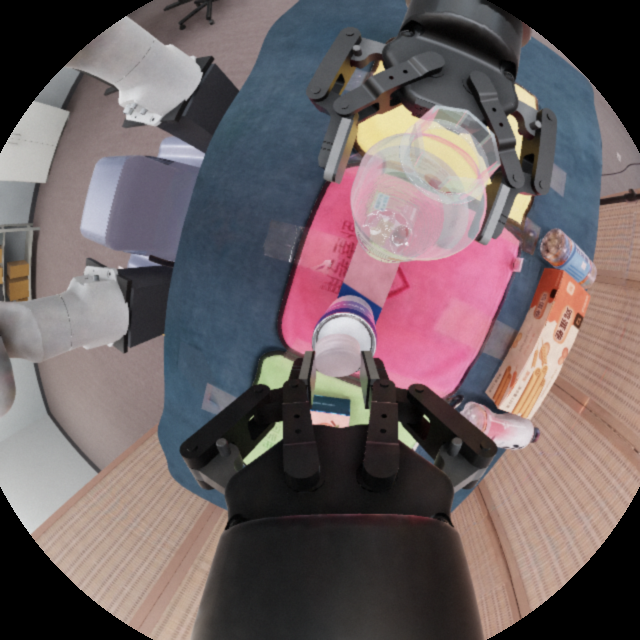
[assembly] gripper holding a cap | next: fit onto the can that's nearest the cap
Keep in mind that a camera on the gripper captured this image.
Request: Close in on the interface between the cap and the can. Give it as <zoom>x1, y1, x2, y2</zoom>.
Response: <zoom>270, 270, 390, 390</zoom>
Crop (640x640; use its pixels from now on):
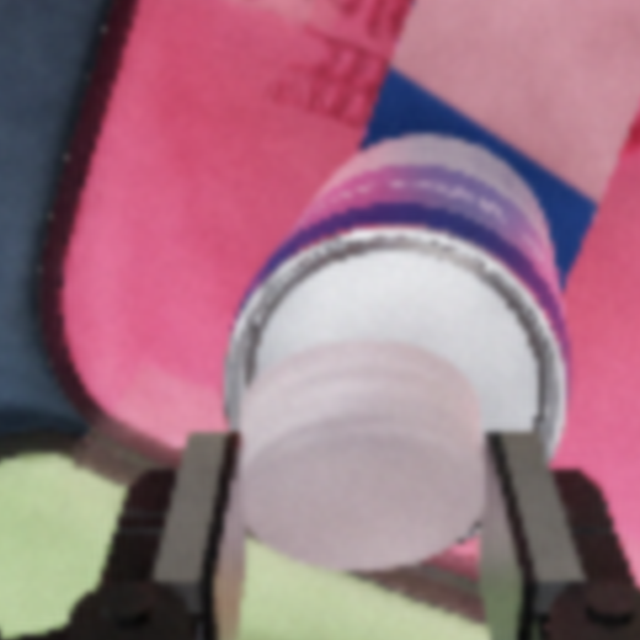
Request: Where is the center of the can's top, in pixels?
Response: (394, 393)
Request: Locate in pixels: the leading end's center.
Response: (359, 418)
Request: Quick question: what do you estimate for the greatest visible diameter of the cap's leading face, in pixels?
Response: 240 px
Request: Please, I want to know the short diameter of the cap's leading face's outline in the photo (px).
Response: 150 px
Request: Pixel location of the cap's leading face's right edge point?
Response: (476, 426)
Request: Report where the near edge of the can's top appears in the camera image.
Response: (431, 254)
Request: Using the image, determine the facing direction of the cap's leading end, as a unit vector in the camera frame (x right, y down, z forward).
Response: [0.01, -0.70, 0.71]
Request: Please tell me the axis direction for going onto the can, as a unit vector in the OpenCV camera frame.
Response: [0.17, -0.22, 0.96]
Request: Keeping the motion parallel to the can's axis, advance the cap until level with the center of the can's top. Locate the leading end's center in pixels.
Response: (371, 378)
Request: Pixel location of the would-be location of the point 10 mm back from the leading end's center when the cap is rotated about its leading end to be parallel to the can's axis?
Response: (351, 443)
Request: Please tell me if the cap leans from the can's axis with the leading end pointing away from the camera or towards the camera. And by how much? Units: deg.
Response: towards, 30 degrees
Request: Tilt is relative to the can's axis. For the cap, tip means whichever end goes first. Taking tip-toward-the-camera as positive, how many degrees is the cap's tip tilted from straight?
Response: 30 degrees
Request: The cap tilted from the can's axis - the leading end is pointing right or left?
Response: left
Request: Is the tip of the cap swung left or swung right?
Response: It's swung left.
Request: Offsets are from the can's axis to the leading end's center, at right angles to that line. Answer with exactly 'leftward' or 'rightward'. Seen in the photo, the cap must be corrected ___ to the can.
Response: rightward
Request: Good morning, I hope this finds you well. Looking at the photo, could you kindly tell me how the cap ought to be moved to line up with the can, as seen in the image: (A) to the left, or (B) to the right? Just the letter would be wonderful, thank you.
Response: B
